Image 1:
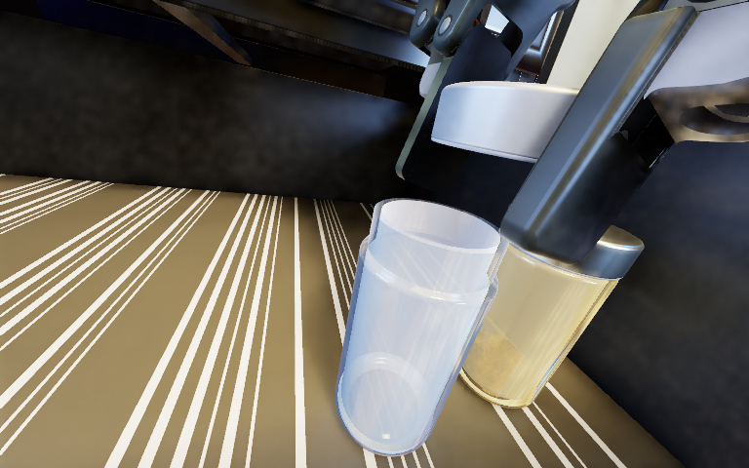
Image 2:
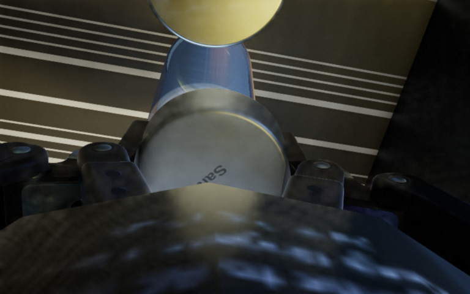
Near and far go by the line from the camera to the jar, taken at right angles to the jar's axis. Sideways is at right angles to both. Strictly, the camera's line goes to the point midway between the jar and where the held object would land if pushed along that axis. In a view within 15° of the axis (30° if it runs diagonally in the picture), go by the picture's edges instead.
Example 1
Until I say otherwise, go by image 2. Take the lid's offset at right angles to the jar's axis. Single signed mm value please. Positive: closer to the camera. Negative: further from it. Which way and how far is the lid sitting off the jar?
14.0
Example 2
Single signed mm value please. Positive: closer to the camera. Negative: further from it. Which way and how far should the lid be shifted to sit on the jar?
-14.0
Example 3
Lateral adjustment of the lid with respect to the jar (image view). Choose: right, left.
Left
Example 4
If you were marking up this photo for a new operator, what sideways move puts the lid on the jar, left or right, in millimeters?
Left, 4.1 mm
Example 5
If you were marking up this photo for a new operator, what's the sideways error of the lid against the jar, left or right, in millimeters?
Right, 4.1 mm
